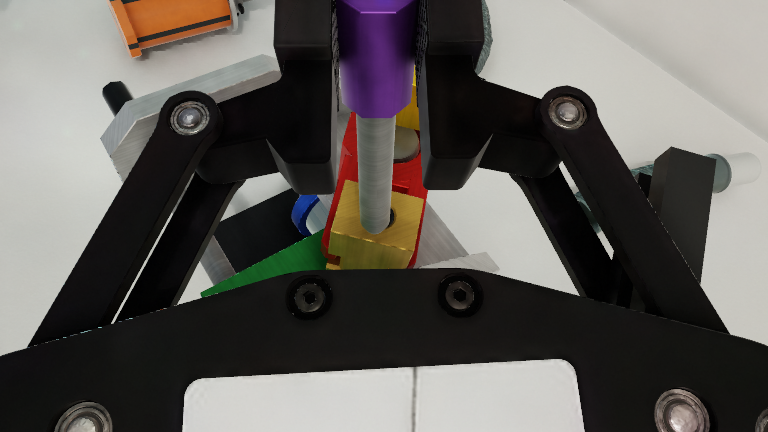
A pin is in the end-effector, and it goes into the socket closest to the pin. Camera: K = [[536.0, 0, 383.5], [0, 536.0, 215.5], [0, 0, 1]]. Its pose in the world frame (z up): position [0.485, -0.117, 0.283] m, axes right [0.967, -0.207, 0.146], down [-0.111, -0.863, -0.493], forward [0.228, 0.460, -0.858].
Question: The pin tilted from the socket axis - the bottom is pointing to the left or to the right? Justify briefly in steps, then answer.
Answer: Bottom at [374, 226]
50 mm back along its center line: [376, 101]
If it were straight, that would be at [408, 104]
The difference has a component of 31.8 px to the left
At about 5.13 px/mm, that's 31.8 / 5.13 = 6.2 mm
Its tail end leans asin(6.2 / 50) = 7° that way, so its bottom points to the right
Final answer: Right

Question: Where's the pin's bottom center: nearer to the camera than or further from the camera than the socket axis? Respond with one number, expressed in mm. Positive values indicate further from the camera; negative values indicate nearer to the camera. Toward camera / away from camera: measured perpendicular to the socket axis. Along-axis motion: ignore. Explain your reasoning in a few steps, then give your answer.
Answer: Bottom at [374, 226], socket at [378, 214]
Gap along the axis ≈ 3.8 mm
Pushed straight in, it lands at [373, 232]
Its miss has a component of 19.0 px nearer to the camera
Scale that way ≈ 3.05 px/mm
Offset = 19.0 / 3.05 = 6.2 mm
Final answer: -6.2

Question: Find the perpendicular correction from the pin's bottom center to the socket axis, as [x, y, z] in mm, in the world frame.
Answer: [2.9, 5.5, 0.0]

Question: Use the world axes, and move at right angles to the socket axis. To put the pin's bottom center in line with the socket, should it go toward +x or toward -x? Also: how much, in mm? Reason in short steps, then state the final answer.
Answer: Move to the right ≈ 0.2 mm, along [0.91, -0.42, 0.00]
Move further from the camera ≈ 6.2 mm, along [0.42, 0.91, 0.00]
x: 0.2 × 0.91 + 6.2 × 0.42 = 2.8 mm
Final answer: +x, 2.8 mm

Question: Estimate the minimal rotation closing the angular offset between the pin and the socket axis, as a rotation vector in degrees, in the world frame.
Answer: [2, 7, 0]
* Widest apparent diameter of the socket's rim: 31 px
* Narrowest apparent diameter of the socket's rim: 26 px
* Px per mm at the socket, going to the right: 3.5
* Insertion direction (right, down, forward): [-0.15, 0.49, 0.86]
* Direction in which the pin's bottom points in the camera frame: [-0.02, 0.51, 0.86]
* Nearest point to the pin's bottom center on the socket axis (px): [380, 208]
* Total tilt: 7°
